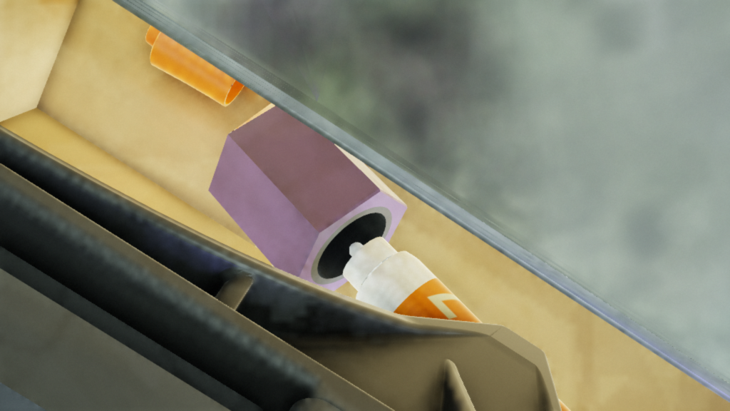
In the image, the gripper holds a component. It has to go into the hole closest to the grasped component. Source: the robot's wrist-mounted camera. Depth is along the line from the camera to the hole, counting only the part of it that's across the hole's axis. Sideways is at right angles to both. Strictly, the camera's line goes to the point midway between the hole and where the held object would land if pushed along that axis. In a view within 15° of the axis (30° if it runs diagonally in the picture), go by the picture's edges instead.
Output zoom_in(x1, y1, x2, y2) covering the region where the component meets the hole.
zoom_in(240, 100, 440, 300)
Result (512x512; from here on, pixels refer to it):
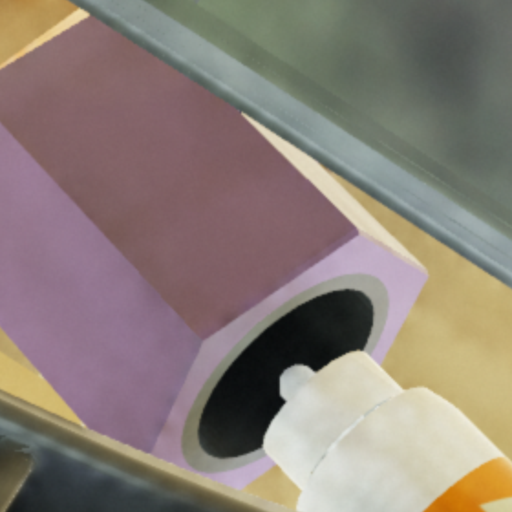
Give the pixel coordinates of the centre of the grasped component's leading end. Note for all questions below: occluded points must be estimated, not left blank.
[285, 371]
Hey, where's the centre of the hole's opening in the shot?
[287, 375]
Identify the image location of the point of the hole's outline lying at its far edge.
[318, 407]
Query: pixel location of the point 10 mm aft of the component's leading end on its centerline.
[360, 448]
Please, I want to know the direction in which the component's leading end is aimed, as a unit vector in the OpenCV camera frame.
[-0.67, -0.66, 0.34]
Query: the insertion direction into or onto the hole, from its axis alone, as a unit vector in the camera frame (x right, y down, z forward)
[-0.63, -0.64, 0.44]
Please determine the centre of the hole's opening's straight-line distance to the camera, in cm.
18.5 cm
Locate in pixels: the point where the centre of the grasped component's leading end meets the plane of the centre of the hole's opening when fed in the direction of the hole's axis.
[272, 356]
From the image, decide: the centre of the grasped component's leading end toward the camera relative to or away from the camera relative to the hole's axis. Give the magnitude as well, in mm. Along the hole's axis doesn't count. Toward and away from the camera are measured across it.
toward, 5.2 mm
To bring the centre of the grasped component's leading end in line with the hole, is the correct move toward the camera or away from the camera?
away
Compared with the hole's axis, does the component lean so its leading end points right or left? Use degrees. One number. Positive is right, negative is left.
-0.8
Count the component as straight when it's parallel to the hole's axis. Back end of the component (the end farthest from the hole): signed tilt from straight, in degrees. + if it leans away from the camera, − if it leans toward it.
5.8°
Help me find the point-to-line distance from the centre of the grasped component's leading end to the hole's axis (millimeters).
5.2 mm
